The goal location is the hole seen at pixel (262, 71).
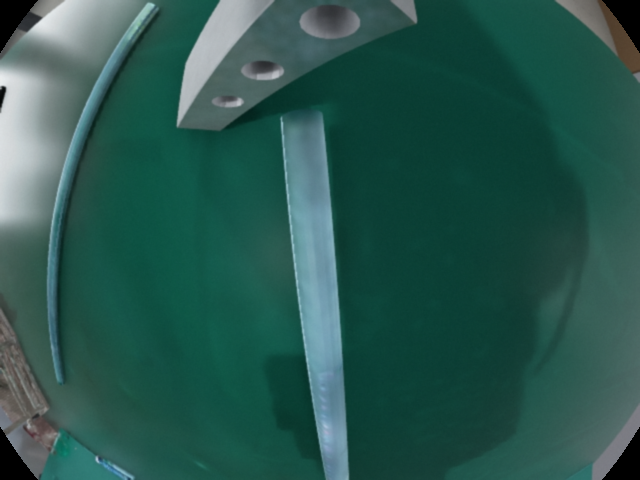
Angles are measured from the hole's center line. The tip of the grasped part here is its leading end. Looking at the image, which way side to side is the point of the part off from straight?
Left

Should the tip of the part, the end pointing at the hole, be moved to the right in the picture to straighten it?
Yes

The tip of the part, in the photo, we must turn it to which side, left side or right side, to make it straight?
right

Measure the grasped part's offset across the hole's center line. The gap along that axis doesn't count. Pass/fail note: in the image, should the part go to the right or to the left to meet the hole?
To the left

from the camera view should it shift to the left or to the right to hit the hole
to the left
